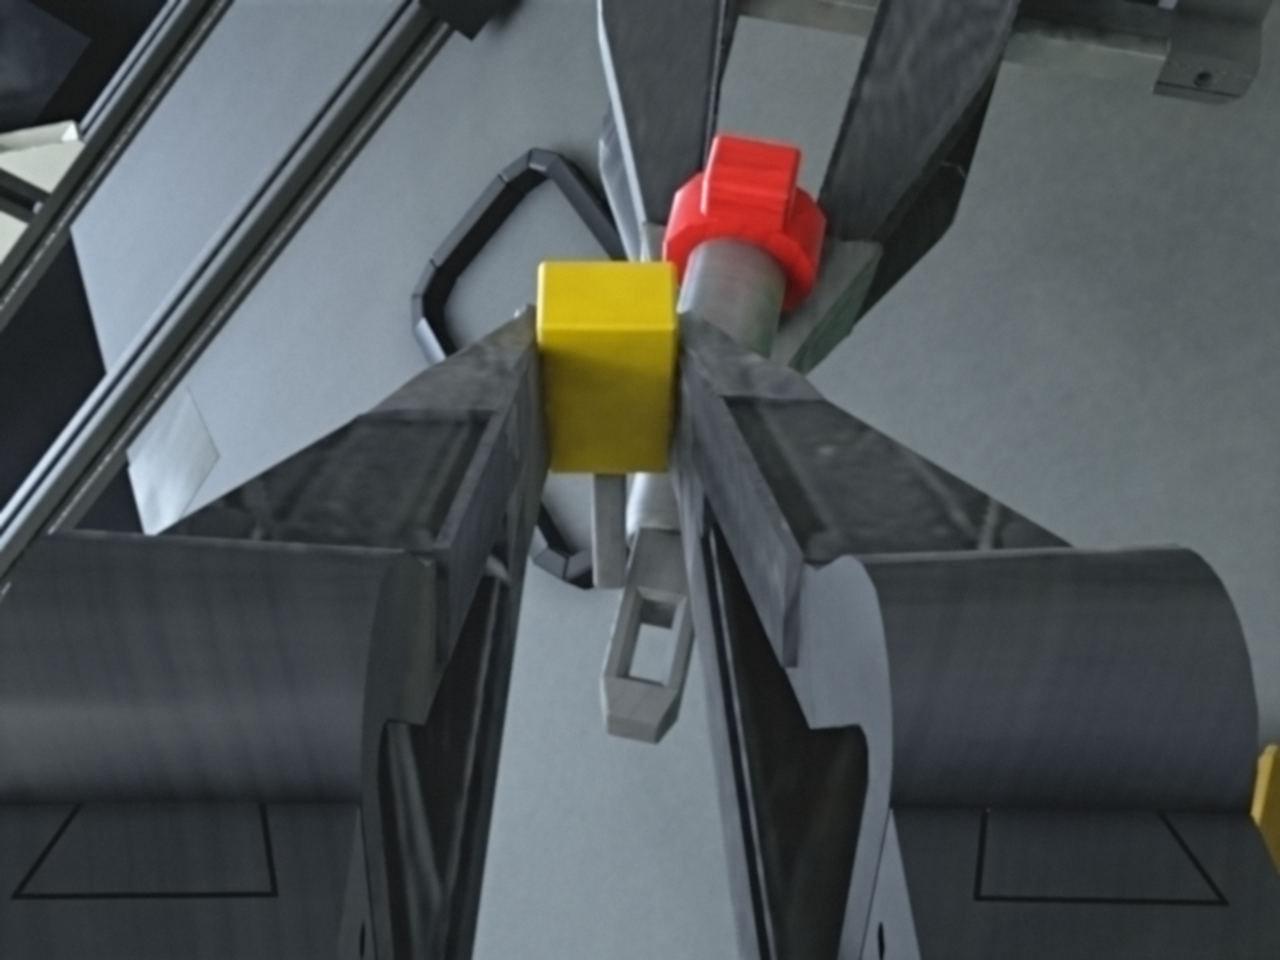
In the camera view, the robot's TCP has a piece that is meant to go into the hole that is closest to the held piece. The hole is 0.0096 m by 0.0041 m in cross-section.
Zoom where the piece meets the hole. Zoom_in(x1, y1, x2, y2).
zoom_in(430, 380, 780, 730)
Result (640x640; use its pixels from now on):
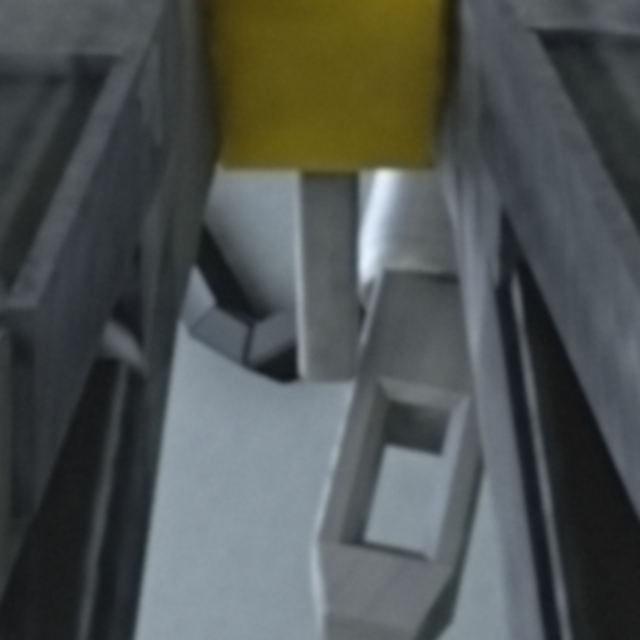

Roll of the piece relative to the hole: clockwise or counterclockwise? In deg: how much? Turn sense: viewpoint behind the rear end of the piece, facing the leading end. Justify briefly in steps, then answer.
Across its leading end, its midline runs from [301, 358] to [358, 358]
Matched to the hole, that would run from [301, 353] to [357, 363]
So it's rolled about 13° counterclockwise
Final answer: 13 degrees counterclockwise

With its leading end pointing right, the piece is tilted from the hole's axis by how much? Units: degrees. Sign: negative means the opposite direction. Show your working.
Leading end at [329, 358]
30 mm back along its center line: [327, 66]
If it were straight, that would be at [330, 106]
The difference has a component of 4.8 px left
At about 19.12 px/mm, that's 4.8 / 19.12 = 0.3 mm
Its rear end leans asin(0.3 / 30) = 1° that way, so its leading end points right
Final answer: 1

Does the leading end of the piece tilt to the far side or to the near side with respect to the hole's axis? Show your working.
If it were straight, the piece would be seen about 26° from end-on
It's seen about 31° from end-on
Its rear end leans 31 - 26 = 5° to the far side, so its leading end points to the near side
Final answer: Near side

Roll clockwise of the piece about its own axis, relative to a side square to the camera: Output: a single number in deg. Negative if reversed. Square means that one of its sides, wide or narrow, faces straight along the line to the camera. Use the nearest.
1

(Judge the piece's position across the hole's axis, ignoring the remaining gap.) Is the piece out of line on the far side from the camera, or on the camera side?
On the far side from the camera, 6.4 mm.

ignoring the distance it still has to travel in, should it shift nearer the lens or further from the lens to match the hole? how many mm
nearer the lens, 6.4 mm

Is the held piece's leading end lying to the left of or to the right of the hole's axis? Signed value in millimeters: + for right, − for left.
-4.8

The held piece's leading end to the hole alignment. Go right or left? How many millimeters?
4.8 mm right
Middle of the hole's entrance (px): [405, 468]
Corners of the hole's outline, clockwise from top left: [385, 387], [458, 402], [425, 551], [350, 536]
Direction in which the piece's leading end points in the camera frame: [-0.01, 0.56, 0.83]
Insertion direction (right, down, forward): [-0.02, 0.49, 0.87]
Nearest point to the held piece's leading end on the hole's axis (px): [405, 457]
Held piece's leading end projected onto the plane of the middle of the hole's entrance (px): [329, 369]
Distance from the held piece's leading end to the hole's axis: 8.0 mm
